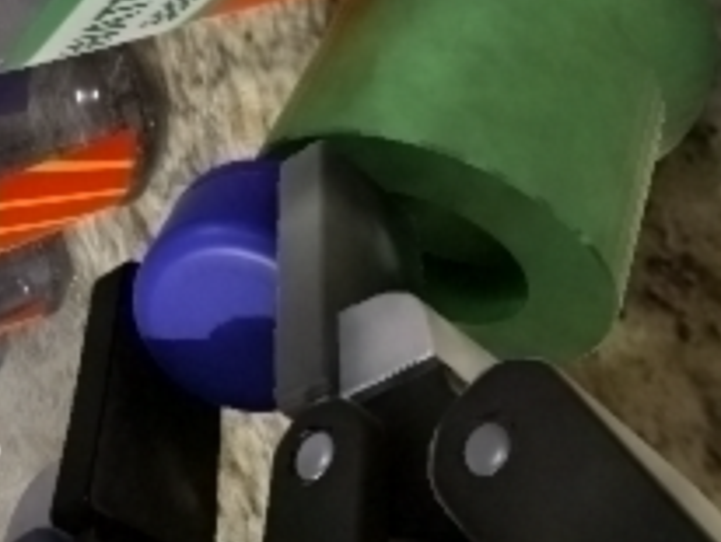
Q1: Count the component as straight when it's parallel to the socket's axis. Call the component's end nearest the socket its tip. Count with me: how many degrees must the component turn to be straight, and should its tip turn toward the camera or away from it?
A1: 28 degrees, toward the camera.
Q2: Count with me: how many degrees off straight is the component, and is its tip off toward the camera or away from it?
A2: 28 degrees, away from the camera.
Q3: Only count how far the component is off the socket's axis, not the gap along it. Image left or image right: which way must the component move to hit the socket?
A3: Image right
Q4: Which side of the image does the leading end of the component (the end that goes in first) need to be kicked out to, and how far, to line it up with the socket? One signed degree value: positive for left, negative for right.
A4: -4°
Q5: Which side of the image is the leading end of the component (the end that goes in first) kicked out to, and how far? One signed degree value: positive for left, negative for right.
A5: 4°
